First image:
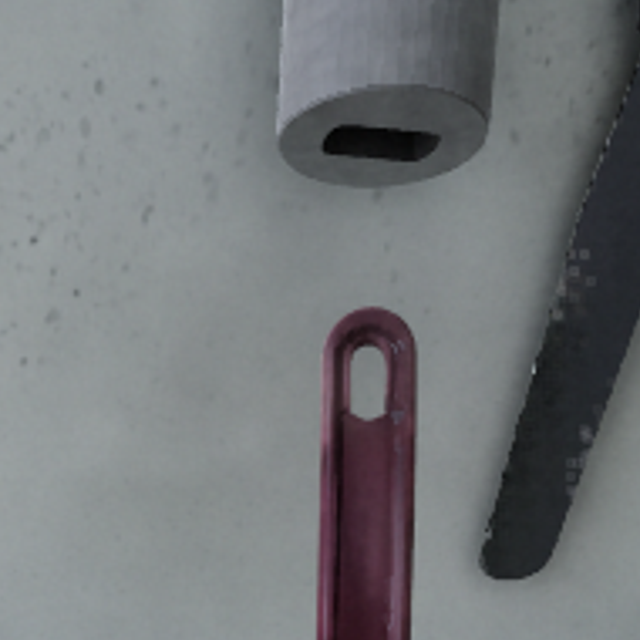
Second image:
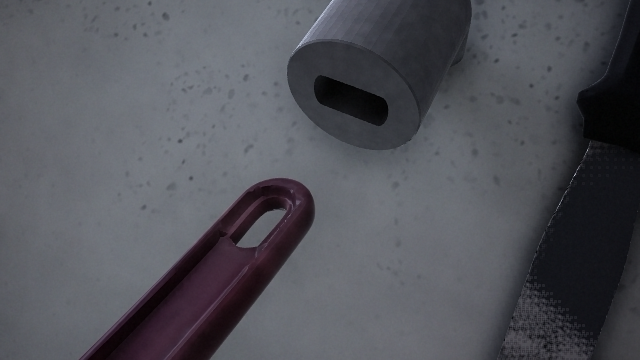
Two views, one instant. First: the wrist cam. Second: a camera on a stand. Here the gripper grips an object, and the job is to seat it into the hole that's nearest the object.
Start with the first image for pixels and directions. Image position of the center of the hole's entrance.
x=380, y=144
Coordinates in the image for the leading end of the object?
x=369, y=312
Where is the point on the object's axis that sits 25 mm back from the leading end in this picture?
x=368, y=423
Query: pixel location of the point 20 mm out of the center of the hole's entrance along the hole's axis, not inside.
x=373, y=246
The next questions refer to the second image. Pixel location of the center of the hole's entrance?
x=350, y=100
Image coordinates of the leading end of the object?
x=296, y=188
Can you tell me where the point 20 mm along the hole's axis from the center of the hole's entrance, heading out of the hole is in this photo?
x=319, y=151
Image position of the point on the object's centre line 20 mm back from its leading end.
x=253, y=238
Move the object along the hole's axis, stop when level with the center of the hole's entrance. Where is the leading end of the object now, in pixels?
x=350, y=100
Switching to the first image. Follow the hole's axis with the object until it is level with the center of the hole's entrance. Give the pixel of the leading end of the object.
x=380, y=143
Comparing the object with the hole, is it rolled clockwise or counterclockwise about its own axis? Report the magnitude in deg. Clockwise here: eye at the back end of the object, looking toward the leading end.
13° counterclockwise
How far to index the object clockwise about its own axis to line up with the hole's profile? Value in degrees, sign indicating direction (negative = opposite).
13
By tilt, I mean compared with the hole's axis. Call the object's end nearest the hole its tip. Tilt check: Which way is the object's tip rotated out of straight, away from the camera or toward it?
The tip is rotated 16° away from the camera.
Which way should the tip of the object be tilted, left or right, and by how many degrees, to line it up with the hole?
Right, 3 degrees
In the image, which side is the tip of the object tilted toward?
Left
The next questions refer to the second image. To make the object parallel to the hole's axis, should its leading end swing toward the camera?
yes
